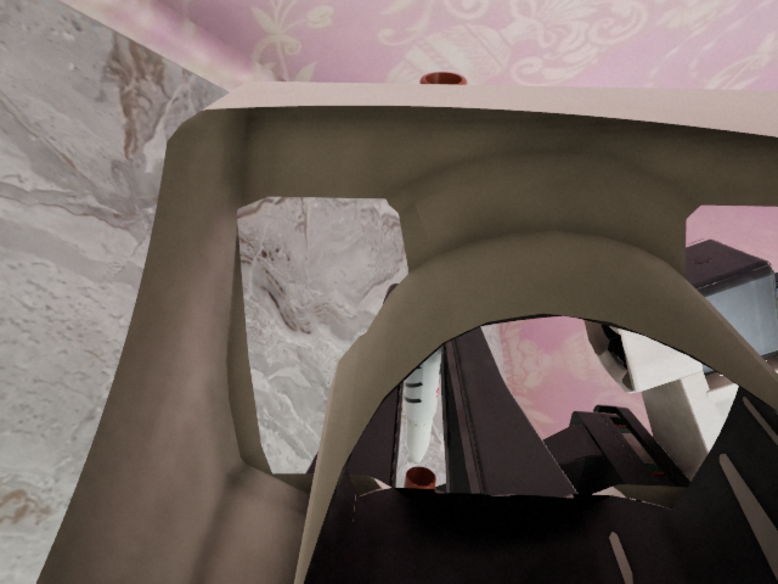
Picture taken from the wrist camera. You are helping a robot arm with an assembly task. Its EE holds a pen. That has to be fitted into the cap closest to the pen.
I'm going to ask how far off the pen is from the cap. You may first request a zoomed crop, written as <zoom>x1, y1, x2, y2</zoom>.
<zoom>350, 390, 490, 530</zoom>
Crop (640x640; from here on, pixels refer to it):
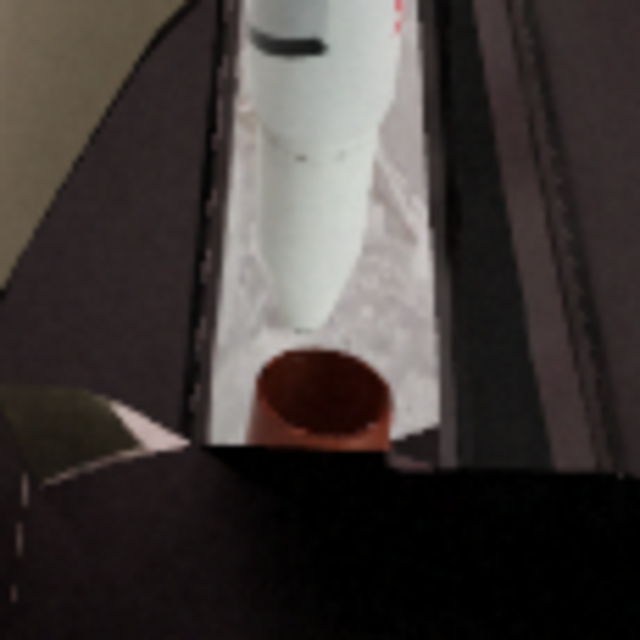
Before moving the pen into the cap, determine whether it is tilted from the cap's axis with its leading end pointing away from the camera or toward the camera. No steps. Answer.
Away
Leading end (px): (302,326)
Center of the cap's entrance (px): (324,392)
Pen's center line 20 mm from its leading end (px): (312,179)
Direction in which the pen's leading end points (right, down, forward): [0.00, 0.74, 0.67]
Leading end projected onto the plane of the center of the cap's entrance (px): (295,379)
